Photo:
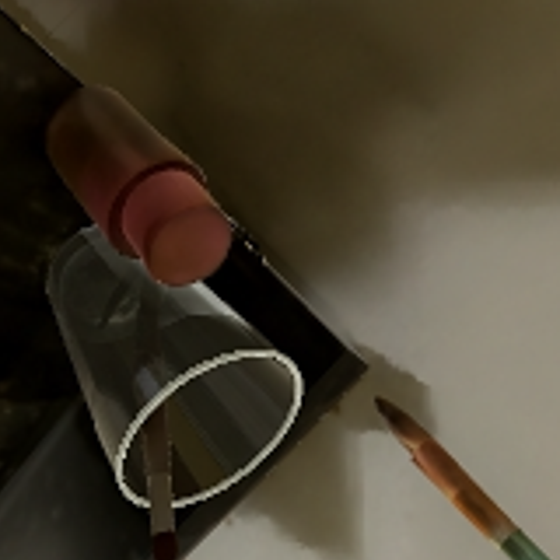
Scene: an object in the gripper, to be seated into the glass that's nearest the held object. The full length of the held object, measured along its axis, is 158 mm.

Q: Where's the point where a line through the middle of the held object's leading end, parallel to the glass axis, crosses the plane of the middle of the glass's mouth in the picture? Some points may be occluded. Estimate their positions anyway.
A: (294, 313)

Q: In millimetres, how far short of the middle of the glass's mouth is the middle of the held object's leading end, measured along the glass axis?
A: 37.8 mm

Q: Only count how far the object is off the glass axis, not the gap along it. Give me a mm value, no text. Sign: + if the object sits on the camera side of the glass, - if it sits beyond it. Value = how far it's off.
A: 23.0

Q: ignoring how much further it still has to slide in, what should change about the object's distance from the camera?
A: make it farther

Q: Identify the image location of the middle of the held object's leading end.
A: (378, 399)

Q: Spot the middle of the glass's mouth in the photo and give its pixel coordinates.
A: (214, 436)

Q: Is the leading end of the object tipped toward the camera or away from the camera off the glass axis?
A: away
